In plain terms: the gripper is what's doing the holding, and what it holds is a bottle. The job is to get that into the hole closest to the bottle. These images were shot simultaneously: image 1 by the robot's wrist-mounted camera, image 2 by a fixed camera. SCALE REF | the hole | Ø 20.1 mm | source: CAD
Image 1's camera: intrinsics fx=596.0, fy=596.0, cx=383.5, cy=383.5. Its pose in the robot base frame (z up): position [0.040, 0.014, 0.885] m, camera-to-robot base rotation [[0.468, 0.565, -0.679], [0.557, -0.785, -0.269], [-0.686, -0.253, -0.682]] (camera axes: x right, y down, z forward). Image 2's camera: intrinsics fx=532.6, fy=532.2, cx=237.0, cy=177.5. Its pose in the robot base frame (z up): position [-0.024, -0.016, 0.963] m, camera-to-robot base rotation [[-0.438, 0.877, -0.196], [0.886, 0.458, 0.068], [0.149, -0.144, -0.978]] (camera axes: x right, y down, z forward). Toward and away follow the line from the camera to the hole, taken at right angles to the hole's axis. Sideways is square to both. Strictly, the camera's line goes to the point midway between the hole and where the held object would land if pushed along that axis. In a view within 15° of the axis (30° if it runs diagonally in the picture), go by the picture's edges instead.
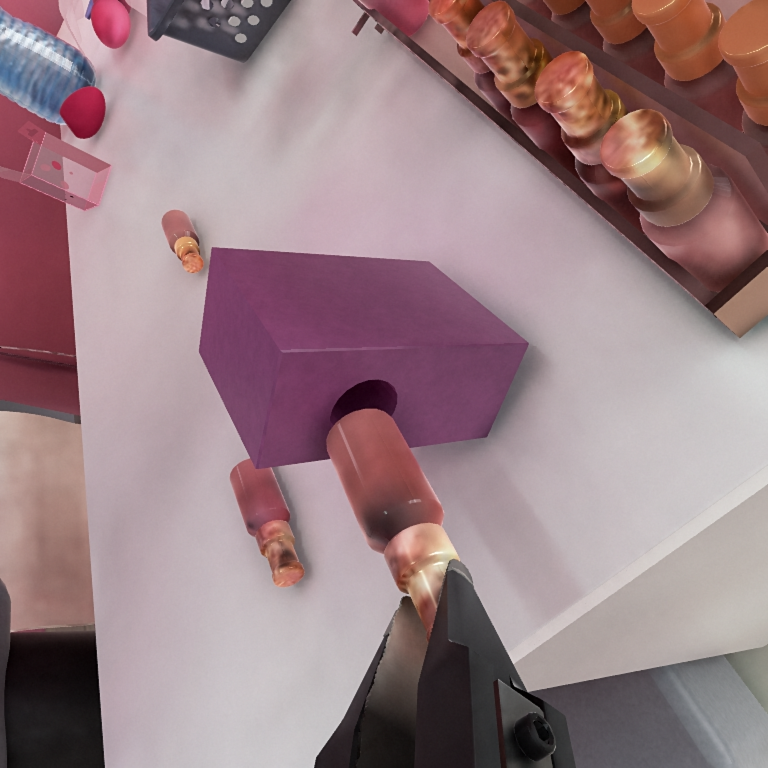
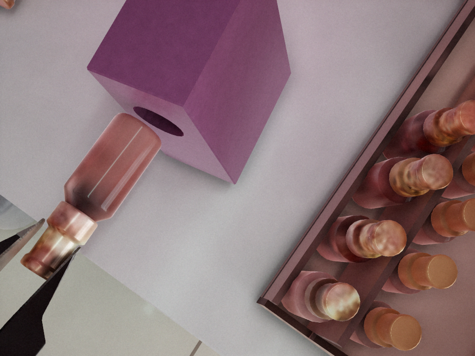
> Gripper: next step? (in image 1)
Swing the bottle's rear end 7 degrees right, pivoting on its leading end. Move the bottle 5 mm right. Then guide it straight in.
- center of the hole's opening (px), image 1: (364, 410)
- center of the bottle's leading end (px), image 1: (358, 431)
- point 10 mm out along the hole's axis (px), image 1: (381, 433)
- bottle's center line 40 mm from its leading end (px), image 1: (420, 560)
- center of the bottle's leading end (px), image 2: (141, 127)
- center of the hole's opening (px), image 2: (158, 121)
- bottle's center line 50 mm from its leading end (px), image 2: (52, 249)
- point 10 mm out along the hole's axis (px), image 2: (145, 146)
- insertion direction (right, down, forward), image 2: [0.44, -0.88, 0.20]
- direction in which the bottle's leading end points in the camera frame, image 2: [0.52, -0.81, 0.26]
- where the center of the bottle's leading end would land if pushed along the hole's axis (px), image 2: (148, 114)
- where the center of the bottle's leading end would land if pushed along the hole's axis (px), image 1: (350, 420)
